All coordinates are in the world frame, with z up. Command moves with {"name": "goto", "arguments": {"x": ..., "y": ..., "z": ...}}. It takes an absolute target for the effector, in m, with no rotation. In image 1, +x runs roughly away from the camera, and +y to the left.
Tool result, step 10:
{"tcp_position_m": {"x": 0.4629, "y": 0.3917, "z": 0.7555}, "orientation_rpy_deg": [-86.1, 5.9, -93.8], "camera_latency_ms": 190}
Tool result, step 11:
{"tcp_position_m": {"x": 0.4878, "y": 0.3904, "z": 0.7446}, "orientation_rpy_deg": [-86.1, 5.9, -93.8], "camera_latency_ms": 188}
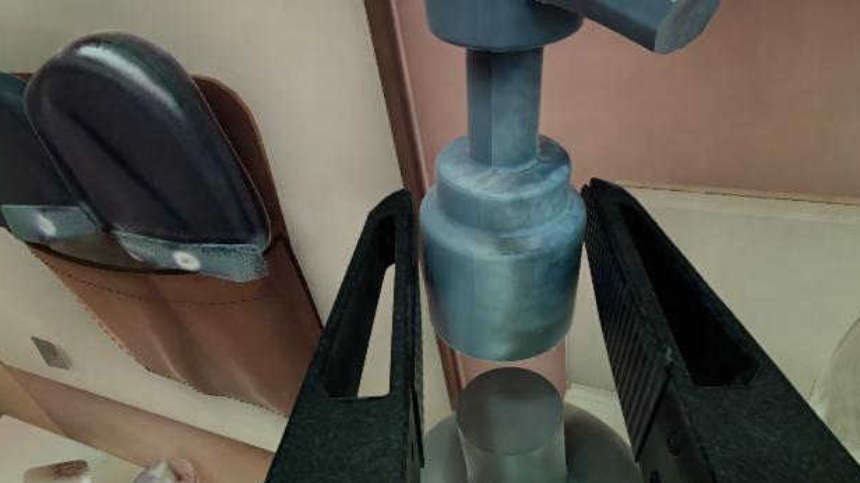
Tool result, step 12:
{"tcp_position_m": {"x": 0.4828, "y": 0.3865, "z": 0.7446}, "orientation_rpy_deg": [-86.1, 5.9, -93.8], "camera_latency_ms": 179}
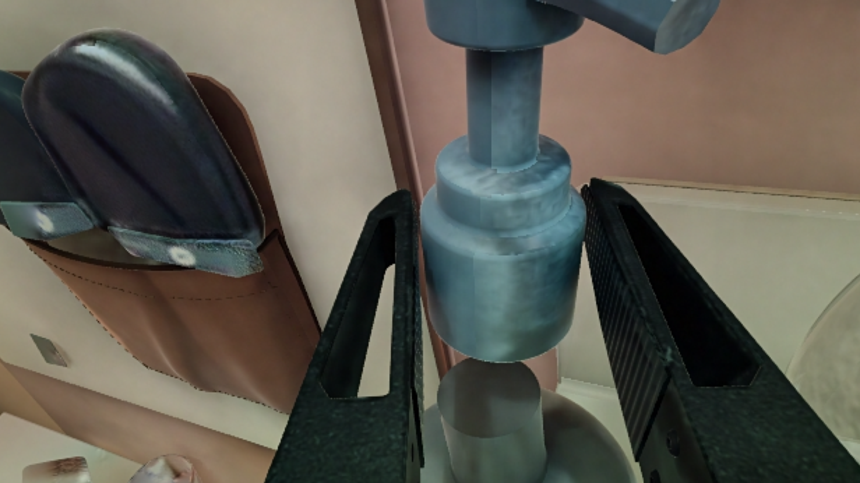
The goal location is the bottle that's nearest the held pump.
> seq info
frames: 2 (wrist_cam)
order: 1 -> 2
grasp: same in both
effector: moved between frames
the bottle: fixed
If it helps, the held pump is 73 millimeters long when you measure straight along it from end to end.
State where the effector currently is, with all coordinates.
{"x": 0.4828, "y": 0.3865, "z": 0.7446}
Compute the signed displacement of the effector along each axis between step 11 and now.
{"x": -0.0050, "y": -0.0039, "z": 0.0000}
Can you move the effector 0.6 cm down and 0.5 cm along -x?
{"name": "goto", "arguments": {"x": 0.4778, "y": 0.3865, "z": 0.7386}}
